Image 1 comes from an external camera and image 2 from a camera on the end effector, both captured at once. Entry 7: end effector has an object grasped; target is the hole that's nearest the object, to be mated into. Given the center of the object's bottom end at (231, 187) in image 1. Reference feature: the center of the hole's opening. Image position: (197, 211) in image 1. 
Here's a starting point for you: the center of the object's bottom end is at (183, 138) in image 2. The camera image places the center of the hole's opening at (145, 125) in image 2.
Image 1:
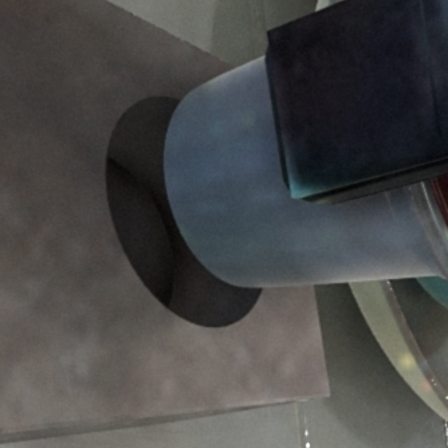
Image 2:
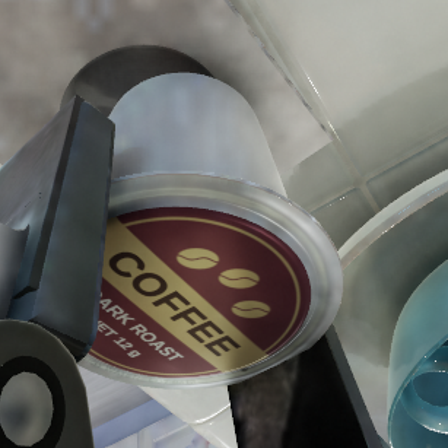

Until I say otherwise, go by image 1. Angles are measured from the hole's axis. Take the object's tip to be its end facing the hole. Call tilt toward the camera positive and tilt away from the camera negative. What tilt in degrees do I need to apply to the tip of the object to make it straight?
+2.7°
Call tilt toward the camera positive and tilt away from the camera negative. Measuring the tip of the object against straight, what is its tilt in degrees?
-2.7°
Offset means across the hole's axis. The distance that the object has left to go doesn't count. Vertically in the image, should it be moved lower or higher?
Lower
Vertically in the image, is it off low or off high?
High
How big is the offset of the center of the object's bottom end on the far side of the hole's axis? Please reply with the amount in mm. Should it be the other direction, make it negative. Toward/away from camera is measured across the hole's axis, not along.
9.5
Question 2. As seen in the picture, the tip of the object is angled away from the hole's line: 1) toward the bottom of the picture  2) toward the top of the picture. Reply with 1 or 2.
2
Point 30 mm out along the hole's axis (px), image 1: (343, 158)
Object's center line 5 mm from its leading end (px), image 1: (253, 182)
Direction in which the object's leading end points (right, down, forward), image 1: [-0.83, 0.10, 0.54]
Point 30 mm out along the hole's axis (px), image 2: (144, 204)
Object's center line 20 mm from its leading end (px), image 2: (181, 193)
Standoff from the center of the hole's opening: 2.1 mm
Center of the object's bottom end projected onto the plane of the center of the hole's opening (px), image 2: (182, 134)
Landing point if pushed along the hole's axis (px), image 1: (223, 191)
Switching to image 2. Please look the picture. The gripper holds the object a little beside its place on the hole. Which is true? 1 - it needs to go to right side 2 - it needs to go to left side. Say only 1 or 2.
2
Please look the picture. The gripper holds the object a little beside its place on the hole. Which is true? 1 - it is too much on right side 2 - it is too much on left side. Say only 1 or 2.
1
